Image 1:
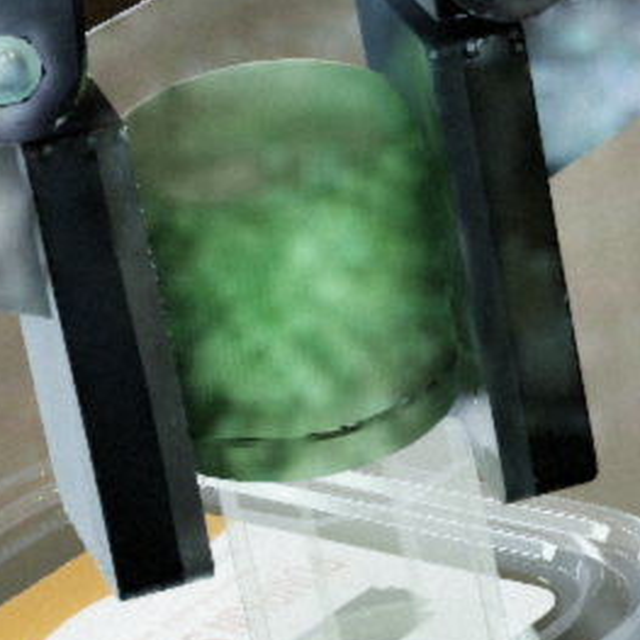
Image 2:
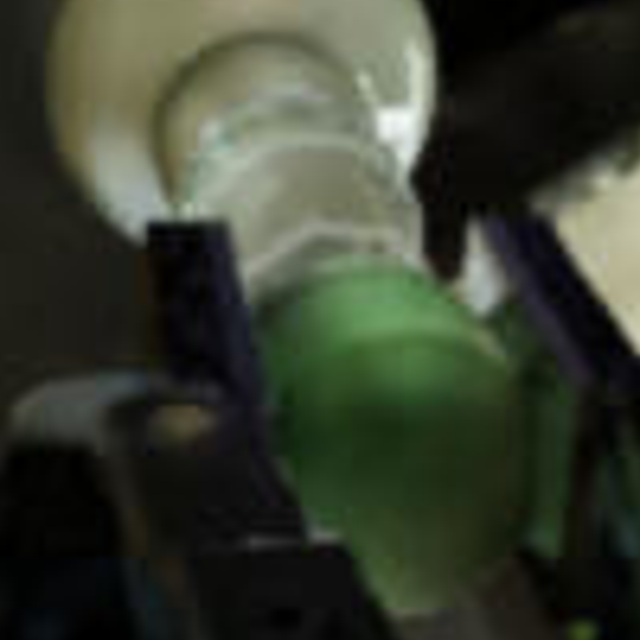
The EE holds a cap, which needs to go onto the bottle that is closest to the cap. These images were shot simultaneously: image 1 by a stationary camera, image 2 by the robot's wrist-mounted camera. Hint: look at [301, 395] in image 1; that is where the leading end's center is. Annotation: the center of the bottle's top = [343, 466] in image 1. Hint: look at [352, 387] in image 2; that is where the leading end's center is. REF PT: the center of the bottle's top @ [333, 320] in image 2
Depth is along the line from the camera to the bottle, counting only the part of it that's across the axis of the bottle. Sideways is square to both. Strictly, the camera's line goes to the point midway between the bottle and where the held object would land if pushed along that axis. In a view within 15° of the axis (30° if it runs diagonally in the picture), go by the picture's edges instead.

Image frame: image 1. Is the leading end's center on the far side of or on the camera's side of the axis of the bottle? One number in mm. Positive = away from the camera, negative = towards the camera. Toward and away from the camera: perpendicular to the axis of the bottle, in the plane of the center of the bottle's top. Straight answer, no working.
4

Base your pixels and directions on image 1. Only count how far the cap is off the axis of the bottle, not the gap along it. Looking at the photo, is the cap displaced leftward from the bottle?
Yes

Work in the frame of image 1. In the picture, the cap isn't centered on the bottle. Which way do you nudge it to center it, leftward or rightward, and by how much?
Rightward, 2 mm

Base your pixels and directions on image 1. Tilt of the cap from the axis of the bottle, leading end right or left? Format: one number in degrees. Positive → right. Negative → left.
-2

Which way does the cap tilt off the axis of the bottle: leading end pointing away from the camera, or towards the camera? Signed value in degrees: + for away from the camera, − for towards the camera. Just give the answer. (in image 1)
8

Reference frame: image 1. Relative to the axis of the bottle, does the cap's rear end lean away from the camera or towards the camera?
towards
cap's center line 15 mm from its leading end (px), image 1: [272, 224]
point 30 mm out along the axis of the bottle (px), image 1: [265, 101]
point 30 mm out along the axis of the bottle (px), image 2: [396, 487]
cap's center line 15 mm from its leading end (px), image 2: [381, 448]
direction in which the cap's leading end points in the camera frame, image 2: [0.02, -0.17, 0.99]
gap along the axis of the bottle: 5 mm
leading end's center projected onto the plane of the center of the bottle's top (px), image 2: [344, 363]
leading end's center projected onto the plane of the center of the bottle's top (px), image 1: [313, 449]

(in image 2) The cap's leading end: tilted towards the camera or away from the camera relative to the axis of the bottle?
away

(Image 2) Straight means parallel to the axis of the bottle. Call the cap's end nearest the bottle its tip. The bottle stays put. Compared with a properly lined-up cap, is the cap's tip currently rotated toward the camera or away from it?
The tip is rotated 8° away from the camera.
